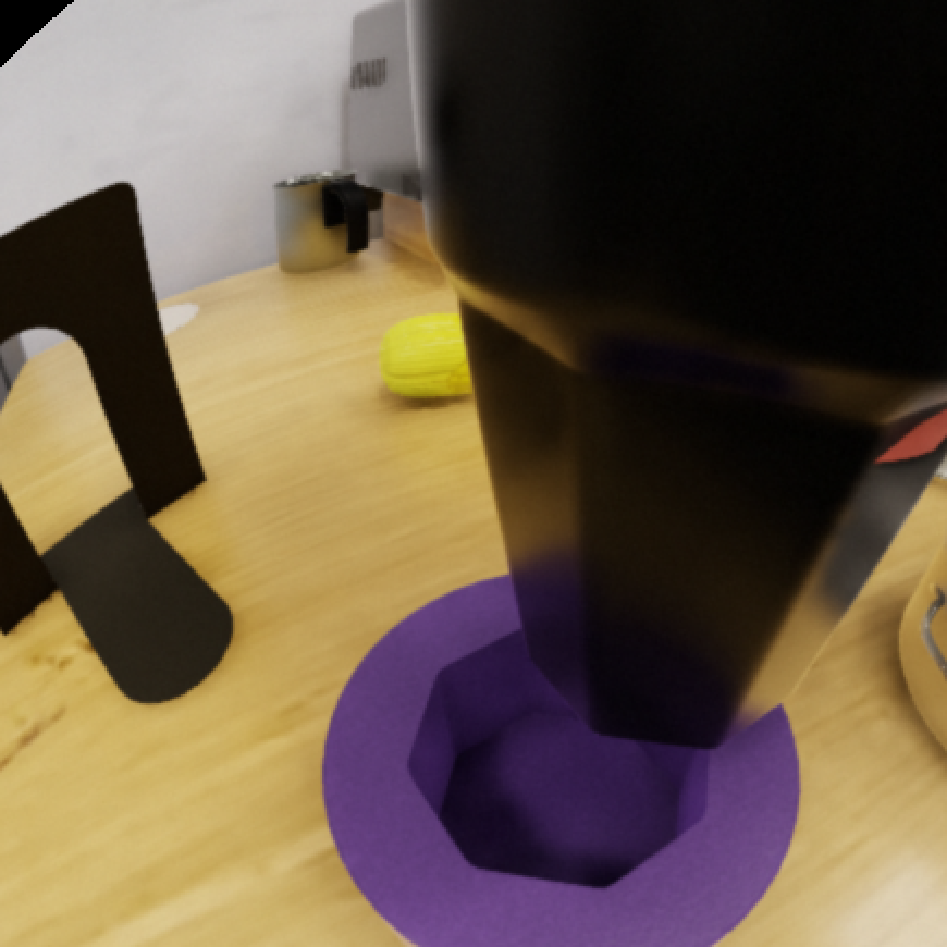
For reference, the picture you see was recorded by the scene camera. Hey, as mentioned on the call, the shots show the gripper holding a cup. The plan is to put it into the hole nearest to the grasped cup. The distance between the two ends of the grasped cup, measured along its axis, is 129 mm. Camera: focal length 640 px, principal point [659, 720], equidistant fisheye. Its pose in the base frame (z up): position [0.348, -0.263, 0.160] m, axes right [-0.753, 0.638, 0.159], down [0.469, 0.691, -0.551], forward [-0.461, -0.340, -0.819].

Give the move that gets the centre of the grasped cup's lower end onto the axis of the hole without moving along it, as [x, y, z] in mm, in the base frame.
[22.5, -1.0, 0.0]
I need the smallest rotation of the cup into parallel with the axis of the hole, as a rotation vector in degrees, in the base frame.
[0, -4, 0]
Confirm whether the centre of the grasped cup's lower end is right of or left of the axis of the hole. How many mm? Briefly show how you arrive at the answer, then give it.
Leading end at [665, 633], hole at [563, 739]
Gap along the axis ≈ 19.9 mm
Pushed straight in, it lands at [650, 693]
Its miss has a component of 78.2 px right
Scale that way ≈ 4.76 px/mm
Offset = 78.2 / 4.76 = 16.4 mm
Final answer: Right, 16.4 mm
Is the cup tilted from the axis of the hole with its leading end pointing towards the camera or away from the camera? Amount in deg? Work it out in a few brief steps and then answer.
If it were straight, the cup would be seen about 43° from end-on
It's seen about 40° from end-on
Its top leans 43 - 40 = 3° towards the camera, so its leading end points away from the camera
Final answer: Away, 3°
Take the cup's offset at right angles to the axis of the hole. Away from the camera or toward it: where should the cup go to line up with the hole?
Toward it
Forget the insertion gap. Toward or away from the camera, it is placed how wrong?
Too far away from the camera
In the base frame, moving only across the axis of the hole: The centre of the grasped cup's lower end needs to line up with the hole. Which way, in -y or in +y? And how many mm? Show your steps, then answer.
Move right ≈ -16.5 mm, along [-0.70, 0.71, 0.00]
Move away from the camera ≈ -15.4 mm, along [-0.71, -0.70, 0.00]
y: -16.5 × 0.71 + -15.4 × -0.7 = -0.9 mm
Final answer: -y, 0.9 mm
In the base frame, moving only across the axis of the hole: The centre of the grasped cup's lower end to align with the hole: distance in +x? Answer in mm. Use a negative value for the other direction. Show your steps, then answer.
Move right ≈ -16.5 mm, along [-0.70, 0.71, 0.00]
Move away from the camera ≈ -15.4 mm, along [-0.71, -0.70, 0.00]
x: -16.5 × -0.7 + -15.4 × -0.71 = 22.5 mm
Final answer: 22.5
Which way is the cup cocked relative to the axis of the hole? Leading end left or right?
Right
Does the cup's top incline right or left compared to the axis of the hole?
Left
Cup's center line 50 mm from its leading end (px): [708, 408]
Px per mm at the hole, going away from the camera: 4.2
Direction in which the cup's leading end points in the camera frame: [-0.11, 0.52, 0.85]
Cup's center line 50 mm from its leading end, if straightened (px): [724, 403]
